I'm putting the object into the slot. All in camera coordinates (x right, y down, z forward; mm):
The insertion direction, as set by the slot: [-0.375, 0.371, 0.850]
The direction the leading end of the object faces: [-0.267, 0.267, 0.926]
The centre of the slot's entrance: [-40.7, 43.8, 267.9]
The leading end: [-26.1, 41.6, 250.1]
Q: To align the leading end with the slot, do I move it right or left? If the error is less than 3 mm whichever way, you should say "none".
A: left

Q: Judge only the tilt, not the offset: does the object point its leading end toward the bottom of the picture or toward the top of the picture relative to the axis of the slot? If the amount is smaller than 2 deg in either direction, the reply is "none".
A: up

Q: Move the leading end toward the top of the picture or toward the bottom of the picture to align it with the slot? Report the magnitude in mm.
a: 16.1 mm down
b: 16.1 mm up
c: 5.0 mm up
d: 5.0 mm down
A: c

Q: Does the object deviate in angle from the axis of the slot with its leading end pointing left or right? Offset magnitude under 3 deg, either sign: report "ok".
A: right
